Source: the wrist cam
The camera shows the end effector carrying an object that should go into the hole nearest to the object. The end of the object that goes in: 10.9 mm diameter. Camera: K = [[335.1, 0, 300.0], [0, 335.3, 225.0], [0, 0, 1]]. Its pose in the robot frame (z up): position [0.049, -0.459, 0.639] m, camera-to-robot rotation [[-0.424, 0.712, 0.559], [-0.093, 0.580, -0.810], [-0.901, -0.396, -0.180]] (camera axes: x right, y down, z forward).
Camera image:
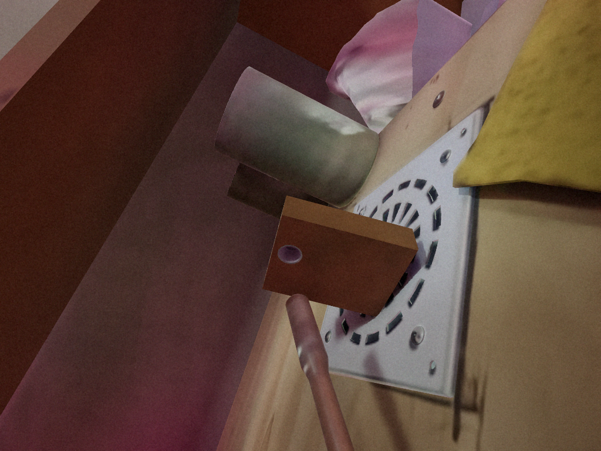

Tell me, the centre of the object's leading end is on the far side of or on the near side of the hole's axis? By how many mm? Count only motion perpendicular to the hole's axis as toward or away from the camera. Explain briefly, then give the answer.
Leading end at [296, 301], hole at [289, 254]
Gap along the axis ≈ 28.9 mm
Pushed straight in, it lands at [302, 260]
Its miss has a component of 4.1 px to the far side
Scale that way ≈ 1.41 px/mm
Offset = 4.1 / 1.41 = 2.9 mm
Answer: 2.9 mm to the far side
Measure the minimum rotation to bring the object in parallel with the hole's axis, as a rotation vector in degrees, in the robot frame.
[14, 0, -12]
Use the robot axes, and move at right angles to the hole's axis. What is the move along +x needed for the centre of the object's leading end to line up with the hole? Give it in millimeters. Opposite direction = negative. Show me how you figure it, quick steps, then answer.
Move right ≈ -7.0 mm, along [-0.31, 0.00, -0.95]
Move to the far side ≈ -2.9 mm, along [0.95, 0.00, -0.31]
x: -7.0 × -0.31 + -2.9 × 0.95 = -0.6 mm
Answer: -0.6
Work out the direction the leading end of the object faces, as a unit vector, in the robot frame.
[0.21, -0.95, 0.24]
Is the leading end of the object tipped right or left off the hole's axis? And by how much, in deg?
17° left
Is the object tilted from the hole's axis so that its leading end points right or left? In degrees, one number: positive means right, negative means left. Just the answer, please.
-17
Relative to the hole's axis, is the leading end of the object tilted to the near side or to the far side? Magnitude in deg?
7° to the far side
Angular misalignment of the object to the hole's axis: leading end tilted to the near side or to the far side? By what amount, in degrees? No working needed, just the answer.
7° to the far side
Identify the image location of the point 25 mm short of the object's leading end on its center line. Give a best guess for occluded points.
[309, 344]
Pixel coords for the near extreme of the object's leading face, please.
[297, 292]
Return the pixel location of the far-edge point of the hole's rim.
[288, 262]
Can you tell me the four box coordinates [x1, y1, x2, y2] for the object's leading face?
[285, 292, 308, 310]
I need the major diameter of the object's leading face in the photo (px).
24
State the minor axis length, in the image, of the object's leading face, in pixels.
17
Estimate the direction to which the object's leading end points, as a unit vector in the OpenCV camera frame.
[-0.21, -0.50, 0.84]
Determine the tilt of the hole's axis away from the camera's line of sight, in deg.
41
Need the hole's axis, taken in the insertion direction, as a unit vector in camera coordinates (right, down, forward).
[0.09, -0.58, 0.81]
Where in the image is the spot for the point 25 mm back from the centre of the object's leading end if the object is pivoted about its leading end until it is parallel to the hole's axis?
[290, 348]
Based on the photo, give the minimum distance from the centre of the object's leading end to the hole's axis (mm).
7.6
